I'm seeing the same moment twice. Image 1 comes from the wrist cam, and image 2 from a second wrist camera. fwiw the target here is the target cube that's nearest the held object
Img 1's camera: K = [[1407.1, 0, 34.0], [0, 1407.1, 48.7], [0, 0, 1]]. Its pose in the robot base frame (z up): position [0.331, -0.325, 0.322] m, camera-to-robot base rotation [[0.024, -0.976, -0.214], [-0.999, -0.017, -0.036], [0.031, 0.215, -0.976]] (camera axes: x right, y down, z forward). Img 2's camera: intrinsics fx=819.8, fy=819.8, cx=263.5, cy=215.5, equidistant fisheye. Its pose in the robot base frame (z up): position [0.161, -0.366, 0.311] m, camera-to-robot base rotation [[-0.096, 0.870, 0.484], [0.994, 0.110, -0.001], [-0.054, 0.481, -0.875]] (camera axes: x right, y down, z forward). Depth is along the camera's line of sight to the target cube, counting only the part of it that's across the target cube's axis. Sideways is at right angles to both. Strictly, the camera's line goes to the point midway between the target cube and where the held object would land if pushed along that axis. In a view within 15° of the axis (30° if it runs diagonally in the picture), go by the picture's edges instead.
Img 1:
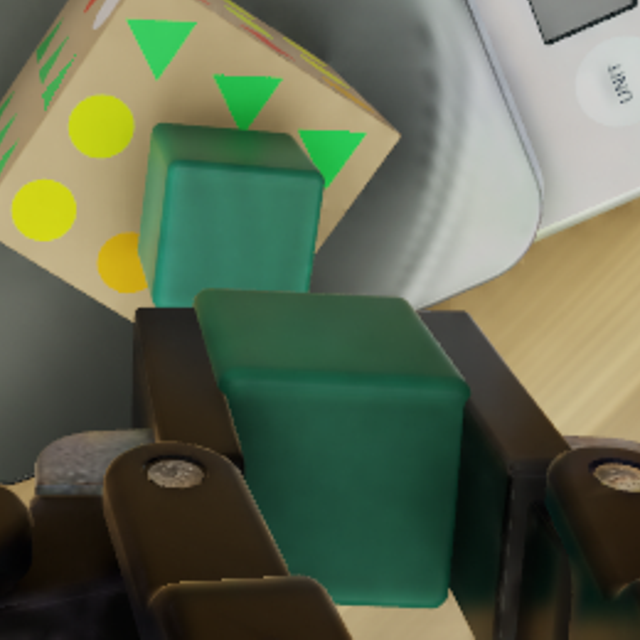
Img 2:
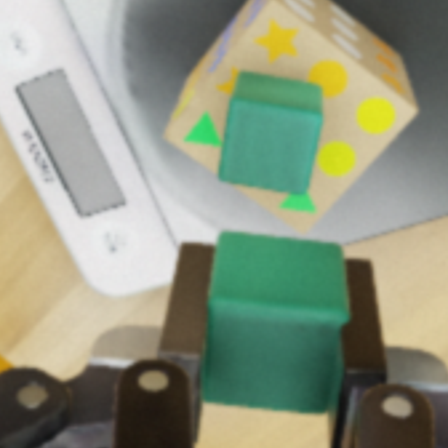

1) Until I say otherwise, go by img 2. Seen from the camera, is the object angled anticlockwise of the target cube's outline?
Yes
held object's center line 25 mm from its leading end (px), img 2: [271, 362]
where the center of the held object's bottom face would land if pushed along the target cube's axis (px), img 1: [214, 222]
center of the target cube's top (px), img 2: [269, 149]
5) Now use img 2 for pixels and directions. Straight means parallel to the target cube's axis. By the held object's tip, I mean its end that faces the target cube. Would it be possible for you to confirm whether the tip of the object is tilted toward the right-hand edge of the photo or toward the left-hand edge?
It is tilted toward the left-hand edge.
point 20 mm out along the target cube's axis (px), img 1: [262, 292]
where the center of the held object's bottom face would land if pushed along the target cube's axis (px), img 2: [283, 163]
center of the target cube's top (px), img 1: [239, 244]
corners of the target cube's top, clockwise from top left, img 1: [170, 162], [327, 175], [305, 323], [152, 311]
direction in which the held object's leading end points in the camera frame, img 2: [0.03, -0.50, 0.86]
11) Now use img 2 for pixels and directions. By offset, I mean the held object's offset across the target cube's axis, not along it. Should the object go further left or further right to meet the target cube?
left
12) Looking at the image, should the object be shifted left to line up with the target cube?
Yes
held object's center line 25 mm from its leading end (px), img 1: [337, 495]
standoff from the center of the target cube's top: 59.5 mm
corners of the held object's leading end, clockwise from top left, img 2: [218, 225], [344, 240], [324, 338], [208, 325]
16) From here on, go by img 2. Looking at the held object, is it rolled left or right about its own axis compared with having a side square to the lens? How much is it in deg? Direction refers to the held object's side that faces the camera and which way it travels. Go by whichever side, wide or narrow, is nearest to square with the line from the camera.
right, 5.7°
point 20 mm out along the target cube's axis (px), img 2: [265, 182]
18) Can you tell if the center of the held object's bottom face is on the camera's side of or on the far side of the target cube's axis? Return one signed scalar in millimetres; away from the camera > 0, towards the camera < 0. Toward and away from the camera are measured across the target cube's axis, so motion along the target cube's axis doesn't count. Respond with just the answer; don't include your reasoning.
3.8
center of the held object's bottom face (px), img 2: [273, 284]
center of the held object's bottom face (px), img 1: [292, 389]
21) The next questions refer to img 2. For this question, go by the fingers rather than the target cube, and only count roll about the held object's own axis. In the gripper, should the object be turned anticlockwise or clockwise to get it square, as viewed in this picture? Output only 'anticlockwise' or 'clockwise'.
anticlockwise
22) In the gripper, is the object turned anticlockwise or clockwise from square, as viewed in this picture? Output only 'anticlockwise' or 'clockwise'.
clockwise
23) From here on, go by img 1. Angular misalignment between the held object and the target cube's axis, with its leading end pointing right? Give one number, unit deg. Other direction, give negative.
0.8
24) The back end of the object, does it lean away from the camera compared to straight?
No
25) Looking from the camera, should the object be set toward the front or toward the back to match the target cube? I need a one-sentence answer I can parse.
It should be set toward the back.
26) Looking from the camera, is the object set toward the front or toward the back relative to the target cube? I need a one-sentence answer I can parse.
It is set toward the front.
